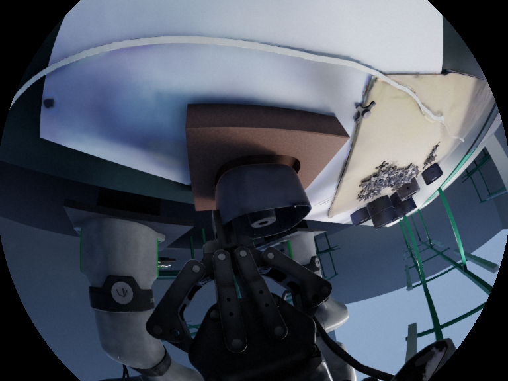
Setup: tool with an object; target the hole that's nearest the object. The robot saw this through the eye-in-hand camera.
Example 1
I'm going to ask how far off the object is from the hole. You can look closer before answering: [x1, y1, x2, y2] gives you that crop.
[160, 90, 320, 250]
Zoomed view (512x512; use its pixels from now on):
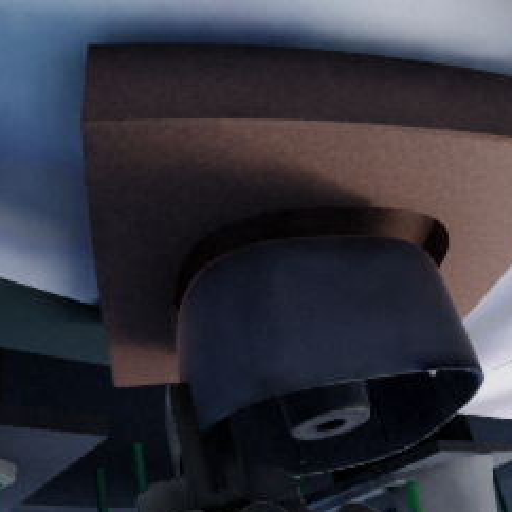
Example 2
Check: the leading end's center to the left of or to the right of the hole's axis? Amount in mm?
Left, 4 mm
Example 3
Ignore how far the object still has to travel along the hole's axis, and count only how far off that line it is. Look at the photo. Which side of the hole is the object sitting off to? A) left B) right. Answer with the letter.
A
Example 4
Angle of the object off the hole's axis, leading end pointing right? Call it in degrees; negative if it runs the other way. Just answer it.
-1
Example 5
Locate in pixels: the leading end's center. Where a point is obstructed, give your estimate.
[299, 307]
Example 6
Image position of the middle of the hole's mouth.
[308, 294]
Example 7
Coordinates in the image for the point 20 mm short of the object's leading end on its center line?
[314, 363]
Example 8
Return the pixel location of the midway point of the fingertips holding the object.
[191, 399]
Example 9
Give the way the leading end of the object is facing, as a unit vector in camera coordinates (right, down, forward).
[-0.22, -0.85, 0.47]
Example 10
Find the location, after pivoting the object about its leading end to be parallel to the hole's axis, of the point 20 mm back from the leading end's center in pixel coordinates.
[313, 364]
